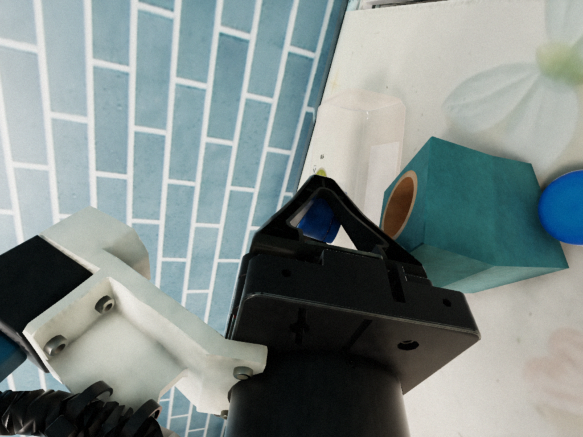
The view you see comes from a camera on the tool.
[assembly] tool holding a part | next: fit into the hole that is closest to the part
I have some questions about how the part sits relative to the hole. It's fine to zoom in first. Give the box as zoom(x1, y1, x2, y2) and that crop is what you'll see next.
zoom(300, 160, 450, 310)
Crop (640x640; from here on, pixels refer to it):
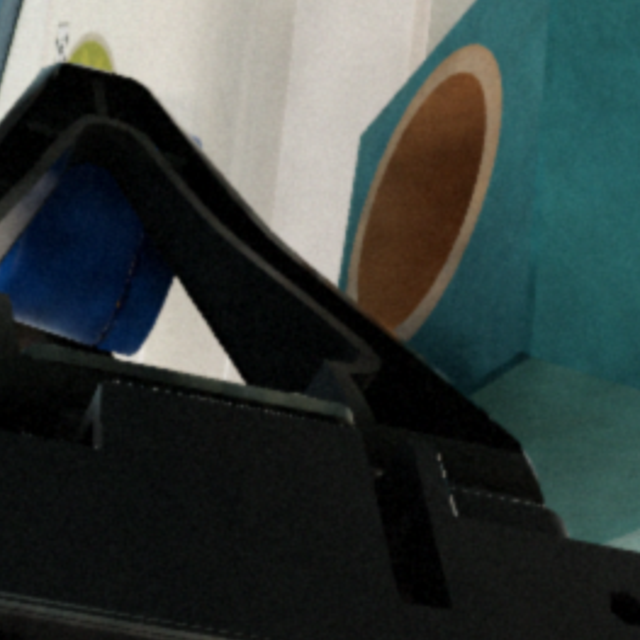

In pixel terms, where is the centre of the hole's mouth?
[416, 203]

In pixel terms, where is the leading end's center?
[162, 246]

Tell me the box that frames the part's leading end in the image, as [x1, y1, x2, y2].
[125, 136, 204, 356]

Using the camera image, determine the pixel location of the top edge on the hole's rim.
[462, 71]

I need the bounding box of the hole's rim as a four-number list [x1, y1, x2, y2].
[357, 71, 486, 333]

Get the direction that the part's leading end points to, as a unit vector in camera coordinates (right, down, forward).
[0.96, 0.29, 0.03]

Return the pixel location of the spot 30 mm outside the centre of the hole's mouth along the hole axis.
[171, 125]

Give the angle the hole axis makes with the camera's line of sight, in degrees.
71°

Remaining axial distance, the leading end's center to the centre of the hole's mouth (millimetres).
23.0 mm

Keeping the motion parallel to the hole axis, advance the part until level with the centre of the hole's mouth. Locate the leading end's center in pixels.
[328, 298]

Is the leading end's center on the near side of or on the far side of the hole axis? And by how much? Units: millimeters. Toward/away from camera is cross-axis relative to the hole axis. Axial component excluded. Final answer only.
far side, 20.6 mm

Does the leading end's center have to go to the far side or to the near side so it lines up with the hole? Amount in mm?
near side, 20.6 mm

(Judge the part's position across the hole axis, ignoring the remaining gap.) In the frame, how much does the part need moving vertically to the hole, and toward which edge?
14.5 mm, toward the top edge

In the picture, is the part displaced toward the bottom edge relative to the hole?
Yes
